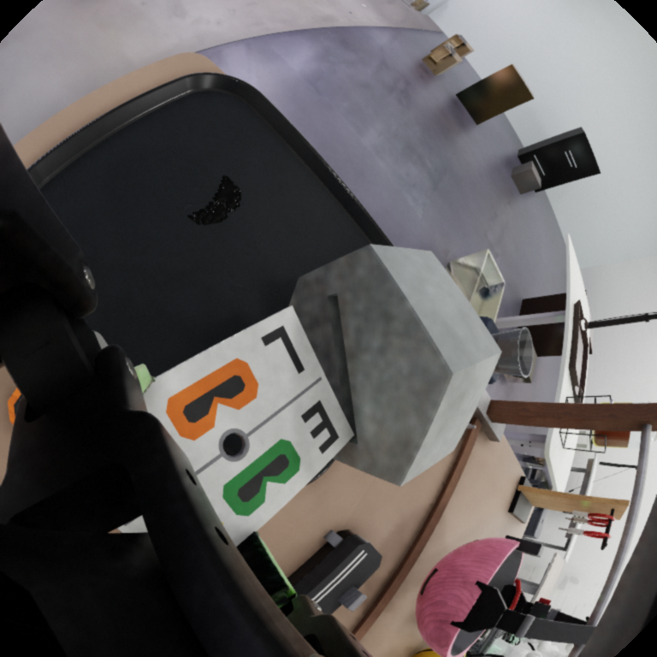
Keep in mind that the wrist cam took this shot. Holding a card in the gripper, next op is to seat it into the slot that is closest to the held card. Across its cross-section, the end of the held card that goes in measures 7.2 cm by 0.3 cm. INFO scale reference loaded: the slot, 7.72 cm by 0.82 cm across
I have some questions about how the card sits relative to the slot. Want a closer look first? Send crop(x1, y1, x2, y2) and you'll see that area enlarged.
crop(70, 280, 370, 580)
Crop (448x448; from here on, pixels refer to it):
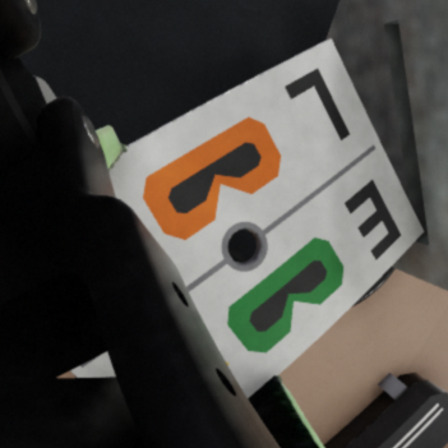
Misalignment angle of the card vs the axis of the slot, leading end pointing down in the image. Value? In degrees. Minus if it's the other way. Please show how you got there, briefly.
Leading end at x=377, y=142
50 mm back along its center line: x=257, y=235
If it were straight, that would be at x=224, y=175
The difference has a component of 64.2 px down in the image
At about 3.76 px/mm, that's 64.2 / 3.76 = 17.1 mm
Its rear end leans asin(17.1 / 50) = 20° that way, so its leading end points up in the image
So: -20
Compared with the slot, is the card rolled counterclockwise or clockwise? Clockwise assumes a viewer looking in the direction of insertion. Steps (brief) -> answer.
Across its leading end, its midline runs from x=329, y=40 to x=421, y=230
Matched to the slot, that would run from x=333, y=38 to x=417, y=230
So it's rolled about 3° counterclockwise
So: counterclockwise
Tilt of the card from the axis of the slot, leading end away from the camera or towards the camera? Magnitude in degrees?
away, 8°
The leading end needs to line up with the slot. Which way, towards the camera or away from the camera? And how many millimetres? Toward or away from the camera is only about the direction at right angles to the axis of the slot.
away, 0.3 mm
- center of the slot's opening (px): x=407, y=136
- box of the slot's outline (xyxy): [384, 19, 429, 245]
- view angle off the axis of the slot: 54°
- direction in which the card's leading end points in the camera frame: [0.61, -0.40, 0.68]
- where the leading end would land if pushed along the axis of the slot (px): x=407, y=135
